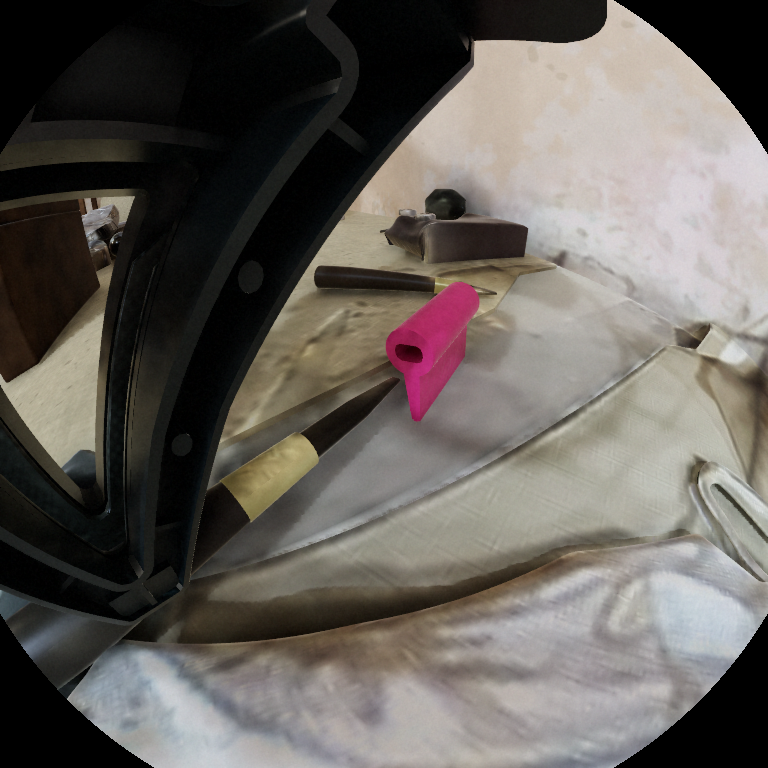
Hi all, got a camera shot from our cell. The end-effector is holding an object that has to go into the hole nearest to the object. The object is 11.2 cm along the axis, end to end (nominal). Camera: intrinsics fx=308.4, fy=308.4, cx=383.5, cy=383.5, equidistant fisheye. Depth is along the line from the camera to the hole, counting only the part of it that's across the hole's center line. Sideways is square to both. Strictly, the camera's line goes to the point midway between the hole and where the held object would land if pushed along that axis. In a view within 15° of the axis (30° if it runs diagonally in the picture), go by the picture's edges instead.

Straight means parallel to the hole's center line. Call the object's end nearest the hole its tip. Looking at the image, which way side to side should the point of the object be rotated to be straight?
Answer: Left
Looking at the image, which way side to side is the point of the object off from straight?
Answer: Right
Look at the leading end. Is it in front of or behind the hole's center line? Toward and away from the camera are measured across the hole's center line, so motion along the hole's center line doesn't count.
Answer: Behind
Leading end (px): (395, 379)
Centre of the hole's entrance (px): (408, 353)
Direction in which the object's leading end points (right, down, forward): [0.60, -0.45, 0.66]
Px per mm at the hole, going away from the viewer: 2.8
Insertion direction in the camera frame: [0.52, -0.54, 0.67]
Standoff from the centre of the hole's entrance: 6.3 mm
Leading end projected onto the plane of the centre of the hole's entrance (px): (406, 367)
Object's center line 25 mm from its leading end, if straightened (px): (338, 440)
